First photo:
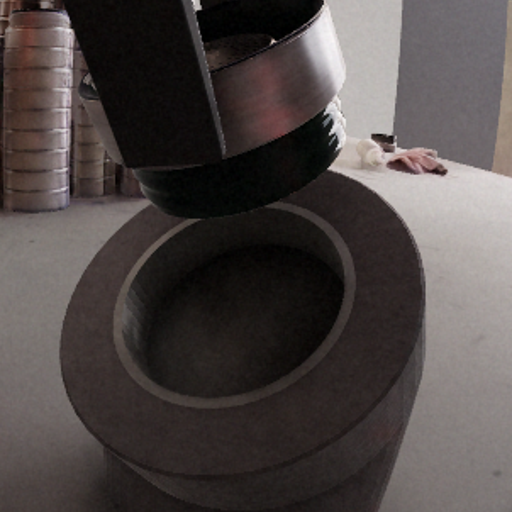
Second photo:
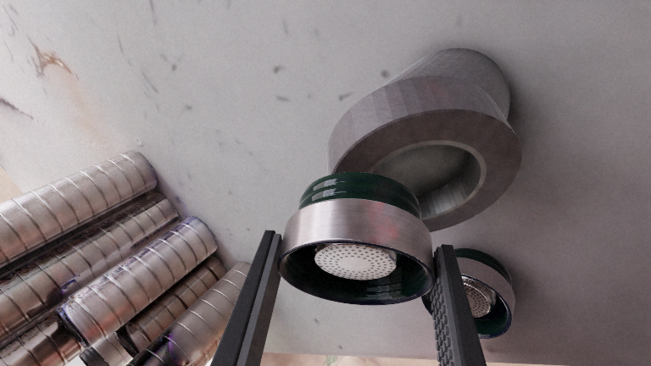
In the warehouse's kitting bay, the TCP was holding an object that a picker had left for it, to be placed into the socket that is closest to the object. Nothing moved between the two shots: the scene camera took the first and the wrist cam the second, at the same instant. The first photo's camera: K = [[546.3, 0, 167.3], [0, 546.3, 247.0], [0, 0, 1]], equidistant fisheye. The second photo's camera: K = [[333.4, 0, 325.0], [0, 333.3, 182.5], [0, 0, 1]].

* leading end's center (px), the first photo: (243, 155)
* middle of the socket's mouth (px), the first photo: (228, 291)
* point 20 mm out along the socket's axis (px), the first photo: (203, 241)
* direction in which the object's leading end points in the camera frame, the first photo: [0.37, 0.76, 0.54]
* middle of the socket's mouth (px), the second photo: (422, 186)
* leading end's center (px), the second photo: (358, 208)
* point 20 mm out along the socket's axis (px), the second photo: (431, 216)
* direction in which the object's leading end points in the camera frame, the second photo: [0.12, -0.79, 0.61]
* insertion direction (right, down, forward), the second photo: [-0.04, -0.75, 0.66]
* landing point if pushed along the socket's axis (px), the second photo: (355, 186)
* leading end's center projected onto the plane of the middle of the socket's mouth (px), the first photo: (257, 193)
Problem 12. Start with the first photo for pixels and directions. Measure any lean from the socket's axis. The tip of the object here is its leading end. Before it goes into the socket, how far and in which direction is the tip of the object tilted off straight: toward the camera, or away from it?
10° toward the camera
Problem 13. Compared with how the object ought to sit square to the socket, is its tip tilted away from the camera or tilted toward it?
Toward it
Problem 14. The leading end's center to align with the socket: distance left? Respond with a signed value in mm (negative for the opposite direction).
18.4
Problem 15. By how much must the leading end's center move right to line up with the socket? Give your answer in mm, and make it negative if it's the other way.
-18.4
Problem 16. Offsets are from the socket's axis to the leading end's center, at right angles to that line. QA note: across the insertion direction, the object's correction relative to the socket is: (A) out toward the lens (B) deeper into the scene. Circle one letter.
A
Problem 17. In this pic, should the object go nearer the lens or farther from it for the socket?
Nearer
